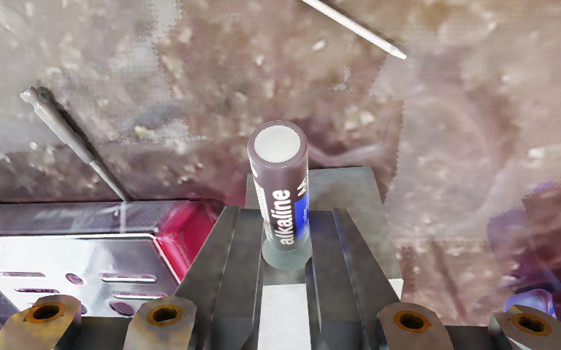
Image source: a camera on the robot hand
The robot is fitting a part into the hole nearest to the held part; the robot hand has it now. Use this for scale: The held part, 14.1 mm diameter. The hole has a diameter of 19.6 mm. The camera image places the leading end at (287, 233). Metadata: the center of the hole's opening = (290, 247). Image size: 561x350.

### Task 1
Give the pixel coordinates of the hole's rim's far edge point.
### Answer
(288, 227)

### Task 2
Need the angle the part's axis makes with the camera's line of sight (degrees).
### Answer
25

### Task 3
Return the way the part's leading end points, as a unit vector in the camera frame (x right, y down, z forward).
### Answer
[0.06, 0.53, 0.84]

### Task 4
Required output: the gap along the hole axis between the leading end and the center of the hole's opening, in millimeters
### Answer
9.1

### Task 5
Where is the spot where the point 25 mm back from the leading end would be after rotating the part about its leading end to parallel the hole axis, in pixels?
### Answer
(282, 174)

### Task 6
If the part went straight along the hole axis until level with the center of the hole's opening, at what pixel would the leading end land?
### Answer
(289, 251)

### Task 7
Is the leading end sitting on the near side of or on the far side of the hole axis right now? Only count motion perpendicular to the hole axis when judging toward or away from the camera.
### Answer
Near side

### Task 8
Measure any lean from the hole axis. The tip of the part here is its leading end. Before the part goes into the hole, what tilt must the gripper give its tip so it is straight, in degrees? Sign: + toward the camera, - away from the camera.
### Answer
+18°

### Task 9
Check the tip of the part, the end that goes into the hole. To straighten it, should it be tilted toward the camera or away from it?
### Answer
Toward the camera
